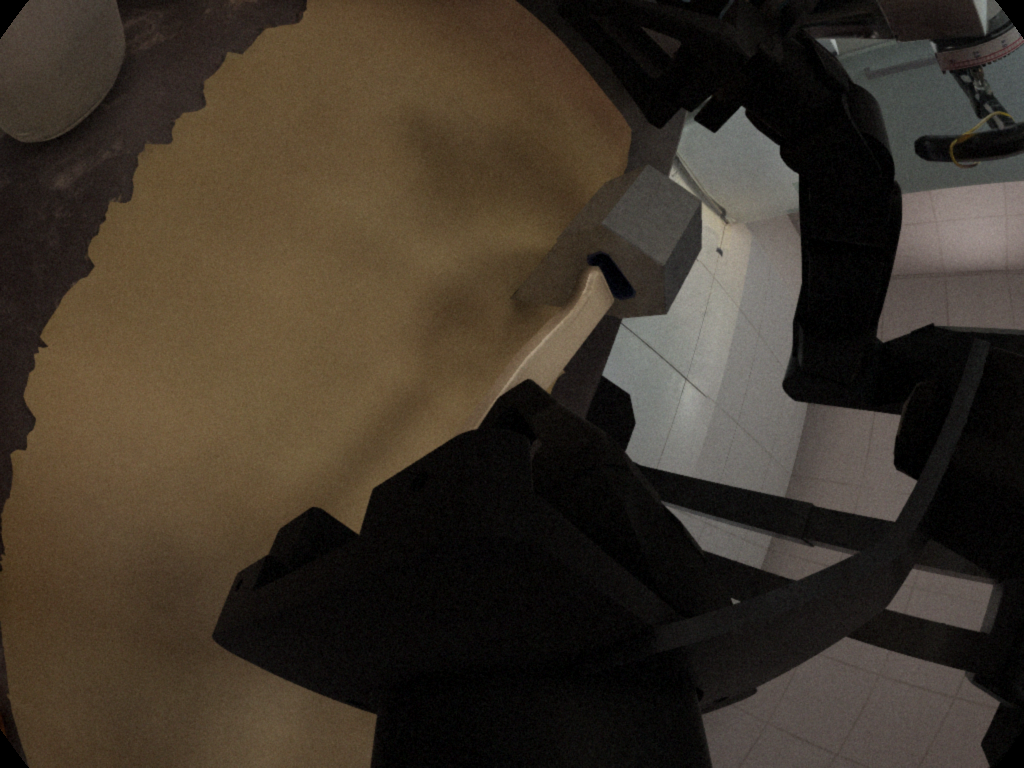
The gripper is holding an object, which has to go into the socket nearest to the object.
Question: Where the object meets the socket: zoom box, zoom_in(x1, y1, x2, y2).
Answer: zoom_in(470, 190, 690, 410)
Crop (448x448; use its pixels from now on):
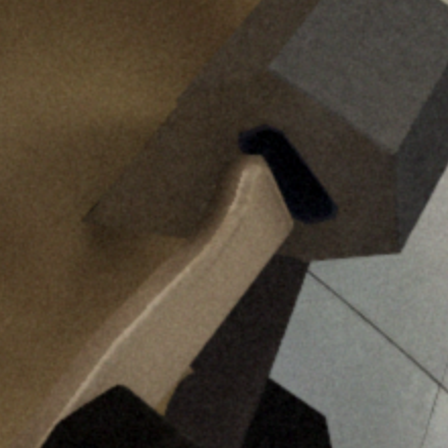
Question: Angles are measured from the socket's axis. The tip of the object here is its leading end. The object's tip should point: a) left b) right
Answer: a
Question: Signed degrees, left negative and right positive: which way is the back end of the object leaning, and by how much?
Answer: -4°
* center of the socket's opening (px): [287, 176]
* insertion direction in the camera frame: [0.56, -0.77, 0.30]
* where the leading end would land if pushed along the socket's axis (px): [279, 170]
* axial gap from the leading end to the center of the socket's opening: 5 mm
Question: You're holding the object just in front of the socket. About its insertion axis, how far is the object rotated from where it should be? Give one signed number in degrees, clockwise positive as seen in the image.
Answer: +17°
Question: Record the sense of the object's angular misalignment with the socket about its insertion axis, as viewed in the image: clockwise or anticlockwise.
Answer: clockwise
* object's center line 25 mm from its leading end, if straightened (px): [206, 275]
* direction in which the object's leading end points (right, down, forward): [0.62, -0.75, 0.26]
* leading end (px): [267, 187]
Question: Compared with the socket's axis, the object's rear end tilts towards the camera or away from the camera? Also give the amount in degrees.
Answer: 2° away
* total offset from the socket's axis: 2 mm
